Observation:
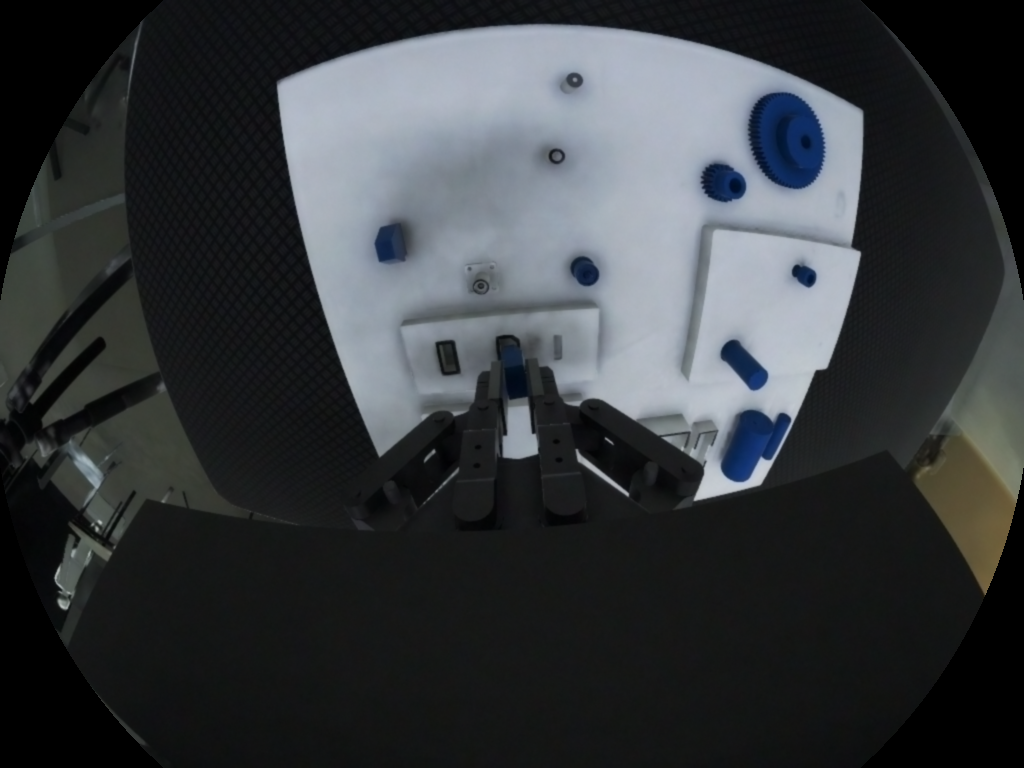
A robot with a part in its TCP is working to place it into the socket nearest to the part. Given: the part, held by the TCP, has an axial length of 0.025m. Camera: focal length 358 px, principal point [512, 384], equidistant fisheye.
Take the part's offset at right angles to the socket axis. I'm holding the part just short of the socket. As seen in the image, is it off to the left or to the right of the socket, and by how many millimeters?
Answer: To the right, 3.0 mm
